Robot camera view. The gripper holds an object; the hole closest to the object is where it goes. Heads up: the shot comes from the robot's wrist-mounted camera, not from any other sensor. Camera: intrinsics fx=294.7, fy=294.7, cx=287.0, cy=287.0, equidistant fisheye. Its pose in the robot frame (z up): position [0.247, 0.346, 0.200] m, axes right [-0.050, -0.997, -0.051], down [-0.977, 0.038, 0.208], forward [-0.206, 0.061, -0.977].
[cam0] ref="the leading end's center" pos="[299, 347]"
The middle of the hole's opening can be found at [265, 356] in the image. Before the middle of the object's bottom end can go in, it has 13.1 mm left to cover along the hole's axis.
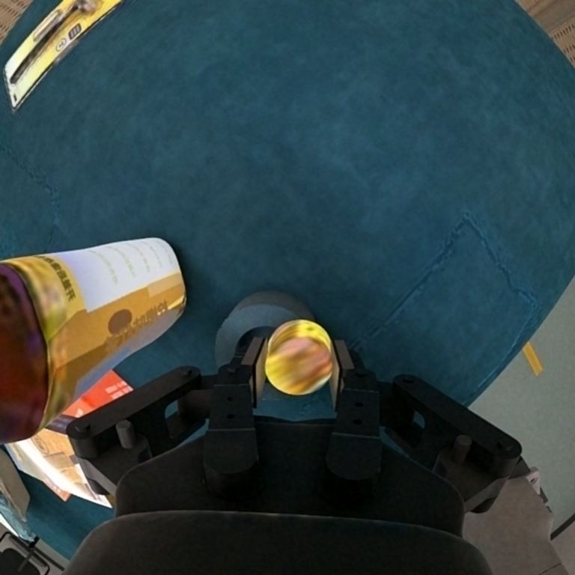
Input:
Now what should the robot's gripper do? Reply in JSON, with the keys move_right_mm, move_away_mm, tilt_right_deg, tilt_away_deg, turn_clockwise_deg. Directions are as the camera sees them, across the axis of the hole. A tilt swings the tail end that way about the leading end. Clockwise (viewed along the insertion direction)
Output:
{"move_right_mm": -18.4, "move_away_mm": 14.8, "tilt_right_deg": 0, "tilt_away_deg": -5, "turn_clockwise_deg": 0}

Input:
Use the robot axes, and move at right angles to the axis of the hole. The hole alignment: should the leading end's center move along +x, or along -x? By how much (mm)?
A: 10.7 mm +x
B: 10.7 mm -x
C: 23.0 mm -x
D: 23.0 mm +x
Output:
B

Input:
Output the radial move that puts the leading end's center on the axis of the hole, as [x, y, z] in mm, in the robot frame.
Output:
[-10.7, 21.0, 0.0]

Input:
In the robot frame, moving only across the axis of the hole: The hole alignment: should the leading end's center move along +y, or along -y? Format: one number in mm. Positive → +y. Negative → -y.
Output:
21.0
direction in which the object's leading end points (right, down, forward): [0.07, -0.29, 0.96]
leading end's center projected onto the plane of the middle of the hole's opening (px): [299, 339]
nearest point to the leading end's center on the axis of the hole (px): [263, 365]
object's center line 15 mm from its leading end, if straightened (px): [298, 359]
